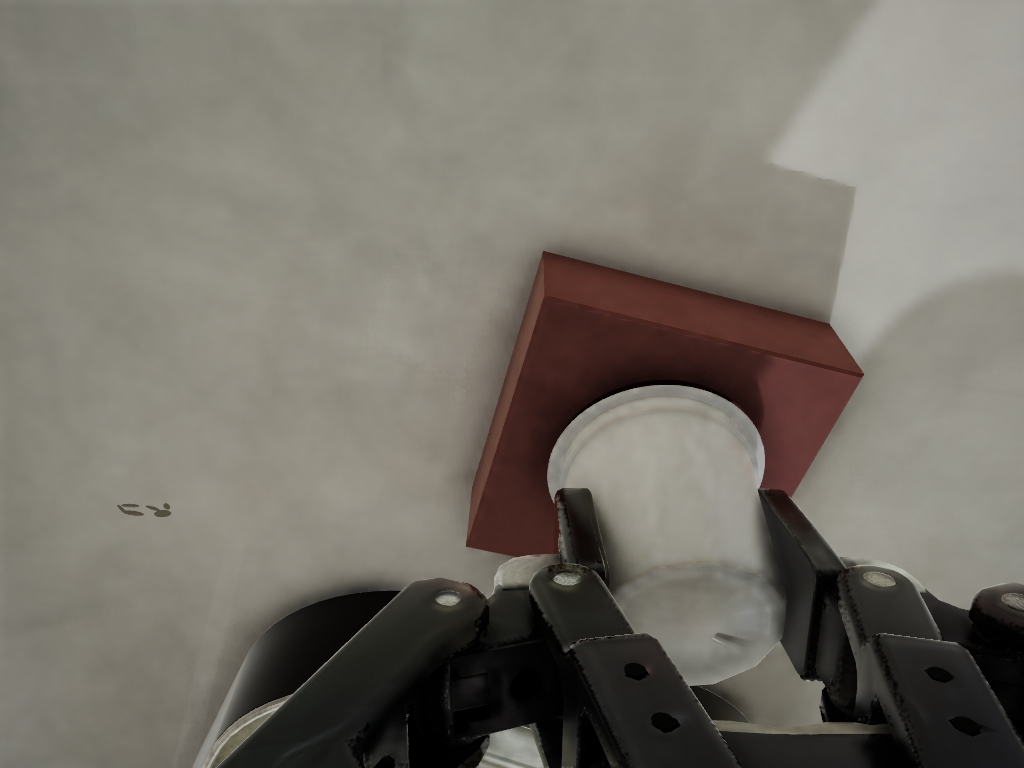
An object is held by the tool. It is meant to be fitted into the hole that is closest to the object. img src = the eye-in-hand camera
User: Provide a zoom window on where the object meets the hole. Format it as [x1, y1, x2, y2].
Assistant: [410, 250, 850, 690]
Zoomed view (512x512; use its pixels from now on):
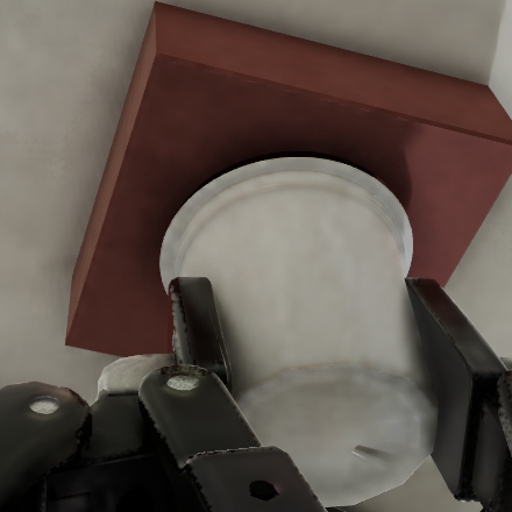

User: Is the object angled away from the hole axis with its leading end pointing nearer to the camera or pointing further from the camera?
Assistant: nearer

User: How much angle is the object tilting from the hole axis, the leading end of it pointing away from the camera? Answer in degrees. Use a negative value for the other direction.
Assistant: -2

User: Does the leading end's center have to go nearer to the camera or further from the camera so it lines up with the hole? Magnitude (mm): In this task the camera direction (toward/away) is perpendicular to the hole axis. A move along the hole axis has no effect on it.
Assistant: 4.1 mm further

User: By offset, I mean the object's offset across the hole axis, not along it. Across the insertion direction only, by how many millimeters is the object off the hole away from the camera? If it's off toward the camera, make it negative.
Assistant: -4.1 mm

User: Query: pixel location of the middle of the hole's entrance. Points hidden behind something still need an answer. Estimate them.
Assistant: (286, 254)

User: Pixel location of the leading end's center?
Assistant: (284, 256)

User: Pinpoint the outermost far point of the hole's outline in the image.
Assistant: (304, 342)

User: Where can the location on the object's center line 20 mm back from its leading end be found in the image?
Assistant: (299, 326)

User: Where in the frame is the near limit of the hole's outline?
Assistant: (264, 154)

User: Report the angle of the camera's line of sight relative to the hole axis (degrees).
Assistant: 39

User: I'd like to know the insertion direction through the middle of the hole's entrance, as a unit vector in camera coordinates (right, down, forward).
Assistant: [0.02, -0.53, 0.85]

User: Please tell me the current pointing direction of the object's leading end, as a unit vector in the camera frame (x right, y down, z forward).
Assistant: [0.01, -0.56, 0.83]

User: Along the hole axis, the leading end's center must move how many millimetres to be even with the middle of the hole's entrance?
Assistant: 5.6 mm

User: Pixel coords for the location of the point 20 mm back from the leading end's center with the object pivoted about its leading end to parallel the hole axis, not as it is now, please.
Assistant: (298, 324)

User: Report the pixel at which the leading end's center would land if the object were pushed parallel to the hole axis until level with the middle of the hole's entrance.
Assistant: (280, 239)
